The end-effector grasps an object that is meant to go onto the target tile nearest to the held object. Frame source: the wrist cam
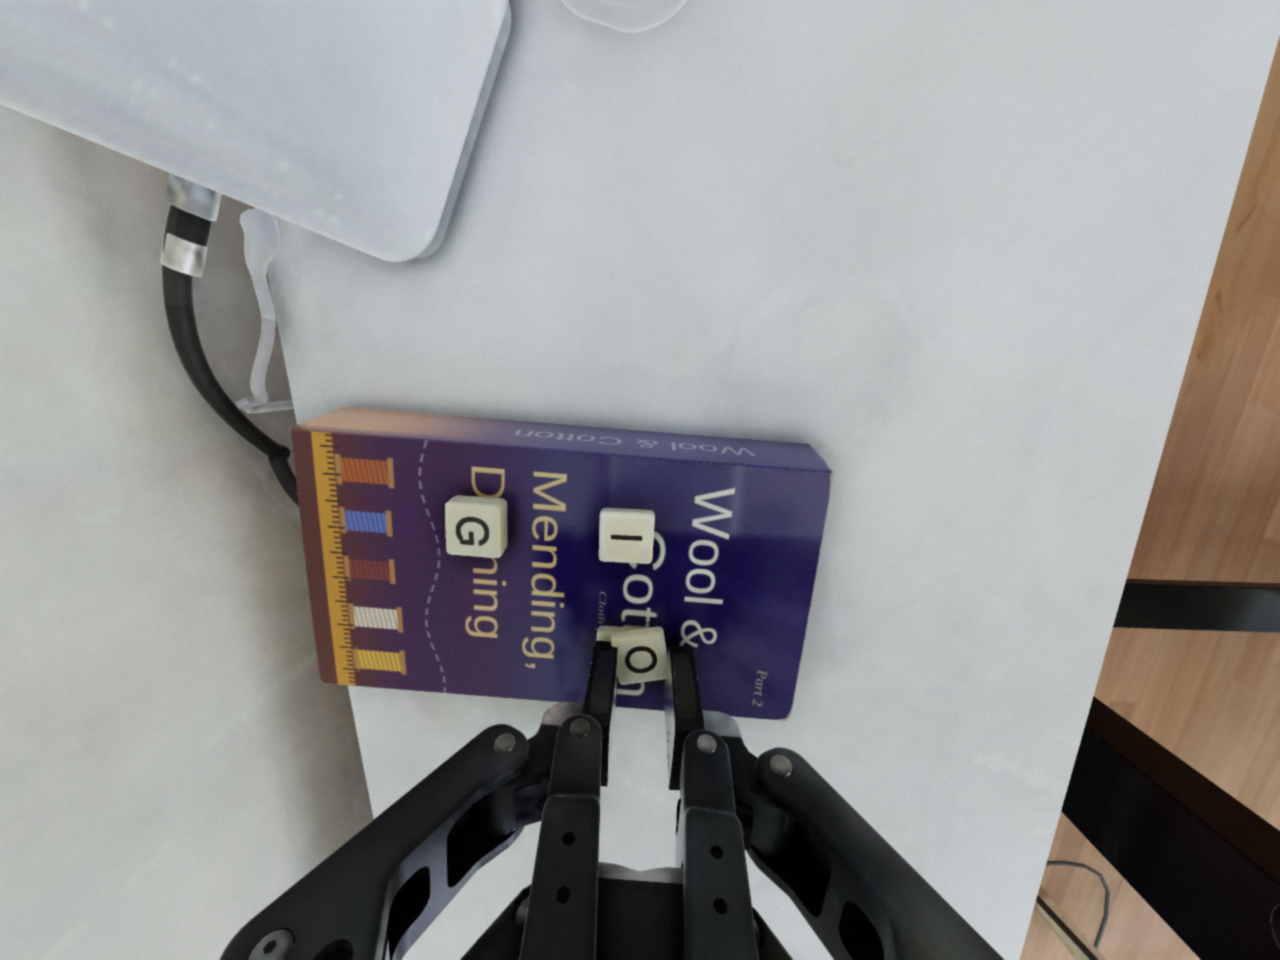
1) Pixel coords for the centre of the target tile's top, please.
x=620, y=655
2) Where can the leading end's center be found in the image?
x=640, y=652
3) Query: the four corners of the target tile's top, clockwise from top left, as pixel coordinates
x=596, y=631, x=648, y=635, x=644, y=680, x=594, y=676
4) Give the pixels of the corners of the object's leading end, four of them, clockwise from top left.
x=610, y=632, x=662, y=625, x=670, y=672, x=619, y=679
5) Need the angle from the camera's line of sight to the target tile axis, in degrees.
36
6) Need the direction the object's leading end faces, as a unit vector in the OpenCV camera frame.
[0.01, -0.18, 0.98]
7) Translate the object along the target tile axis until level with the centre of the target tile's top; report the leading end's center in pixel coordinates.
x=640, y=649
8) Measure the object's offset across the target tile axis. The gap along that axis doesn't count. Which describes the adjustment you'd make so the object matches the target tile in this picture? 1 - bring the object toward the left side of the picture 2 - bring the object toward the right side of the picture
1
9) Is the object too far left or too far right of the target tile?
right
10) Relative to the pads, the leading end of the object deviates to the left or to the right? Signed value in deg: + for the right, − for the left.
0
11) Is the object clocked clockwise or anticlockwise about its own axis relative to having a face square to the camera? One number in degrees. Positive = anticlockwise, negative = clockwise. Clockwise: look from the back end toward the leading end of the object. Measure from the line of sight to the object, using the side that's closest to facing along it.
10
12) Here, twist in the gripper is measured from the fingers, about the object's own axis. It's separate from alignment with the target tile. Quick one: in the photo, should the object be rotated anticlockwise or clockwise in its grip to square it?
It should be rotated clockwise in its grip.
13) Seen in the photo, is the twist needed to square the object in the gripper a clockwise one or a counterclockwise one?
It's a clockwise twist.
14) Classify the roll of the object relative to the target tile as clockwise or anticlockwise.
Anticlockwise
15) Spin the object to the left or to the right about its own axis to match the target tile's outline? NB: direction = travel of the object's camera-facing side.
Right
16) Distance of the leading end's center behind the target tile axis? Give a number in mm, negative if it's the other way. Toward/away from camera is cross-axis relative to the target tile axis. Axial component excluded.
-3
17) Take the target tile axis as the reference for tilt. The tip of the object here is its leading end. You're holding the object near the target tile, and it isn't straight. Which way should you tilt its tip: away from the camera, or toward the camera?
toward
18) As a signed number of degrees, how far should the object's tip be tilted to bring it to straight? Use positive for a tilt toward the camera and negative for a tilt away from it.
+3°
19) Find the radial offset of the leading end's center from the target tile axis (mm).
8
